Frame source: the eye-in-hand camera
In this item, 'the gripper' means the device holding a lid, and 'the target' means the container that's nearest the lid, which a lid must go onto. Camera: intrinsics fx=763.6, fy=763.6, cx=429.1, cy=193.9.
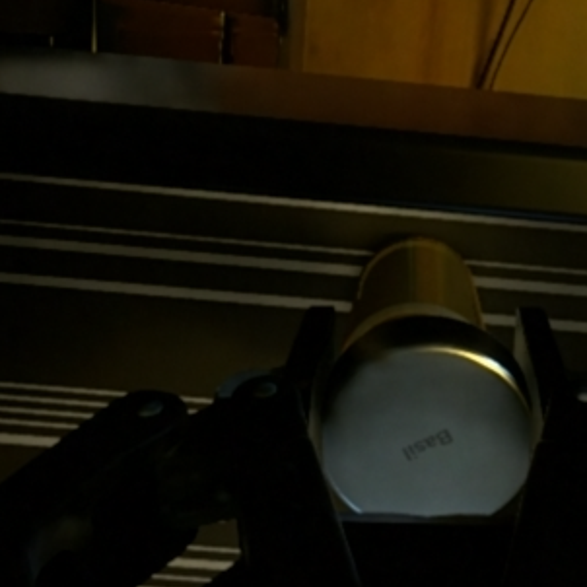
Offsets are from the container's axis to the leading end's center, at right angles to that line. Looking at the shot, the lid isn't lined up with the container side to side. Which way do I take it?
Left
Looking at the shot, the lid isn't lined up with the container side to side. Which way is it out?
Right
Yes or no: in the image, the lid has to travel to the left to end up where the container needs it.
Yes
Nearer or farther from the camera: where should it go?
farther
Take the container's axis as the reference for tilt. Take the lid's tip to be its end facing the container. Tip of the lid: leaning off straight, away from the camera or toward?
Toward
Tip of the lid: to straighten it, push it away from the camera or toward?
Away
